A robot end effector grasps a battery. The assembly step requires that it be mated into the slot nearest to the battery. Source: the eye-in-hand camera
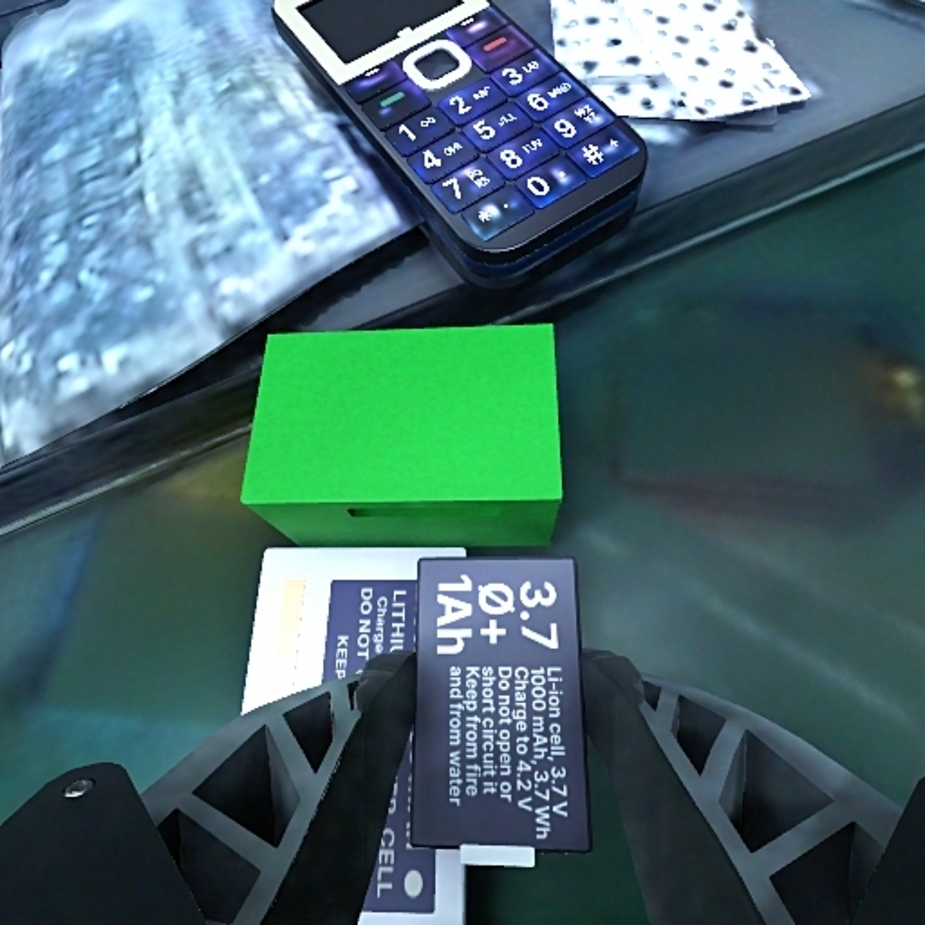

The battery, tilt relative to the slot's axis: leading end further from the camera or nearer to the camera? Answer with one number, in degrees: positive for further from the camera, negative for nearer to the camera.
-4
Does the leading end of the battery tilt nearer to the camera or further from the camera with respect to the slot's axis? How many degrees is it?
nearer, 4°
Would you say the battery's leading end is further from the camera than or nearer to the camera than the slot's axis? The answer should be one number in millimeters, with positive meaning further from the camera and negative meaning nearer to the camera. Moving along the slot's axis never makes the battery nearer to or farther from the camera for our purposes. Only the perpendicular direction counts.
-3.8
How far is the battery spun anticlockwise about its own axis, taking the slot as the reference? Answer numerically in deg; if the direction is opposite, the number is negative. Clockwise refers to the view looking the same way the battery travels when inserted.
+1
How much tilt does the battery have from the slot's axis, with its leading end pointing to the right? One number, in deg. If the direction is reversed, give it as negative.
-1
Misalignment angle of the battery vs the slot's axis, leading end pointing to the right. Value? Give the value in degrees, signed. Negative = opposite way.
-1
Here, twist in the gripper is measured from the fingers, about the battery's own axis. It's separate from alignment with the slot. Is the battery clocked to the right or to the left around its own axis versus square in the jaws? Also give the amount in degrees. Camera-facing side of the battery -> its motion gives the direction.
left, 2°
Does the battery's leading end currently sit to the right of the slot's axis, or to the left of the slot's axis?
right
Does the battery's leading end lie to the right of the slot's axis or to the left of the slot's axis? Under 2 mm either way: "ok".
right
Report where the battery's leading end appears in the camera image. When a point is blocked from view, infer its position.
(496, 557)
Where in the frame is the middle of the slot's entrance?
(424, 512)
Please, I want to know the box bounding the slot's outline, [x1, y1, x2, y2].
[345, 506, 501, 517]
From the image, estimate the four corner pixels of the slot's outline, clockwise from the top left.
(345, 508), (500, 506), (501, 515), (352, 517)
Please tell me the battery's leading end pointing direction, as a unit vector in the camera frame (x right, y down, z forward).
[0.00, -0.95, 0.31]
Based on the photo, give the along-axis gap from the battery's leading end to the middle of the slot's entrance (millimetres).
10.7 mm
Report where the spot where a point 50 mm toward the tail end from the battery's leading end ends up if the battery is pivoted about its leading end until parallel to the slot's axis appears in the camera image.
(498, 842)
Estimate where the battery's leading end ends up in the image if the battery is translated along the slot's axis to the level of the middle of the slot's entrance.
(495, 507)
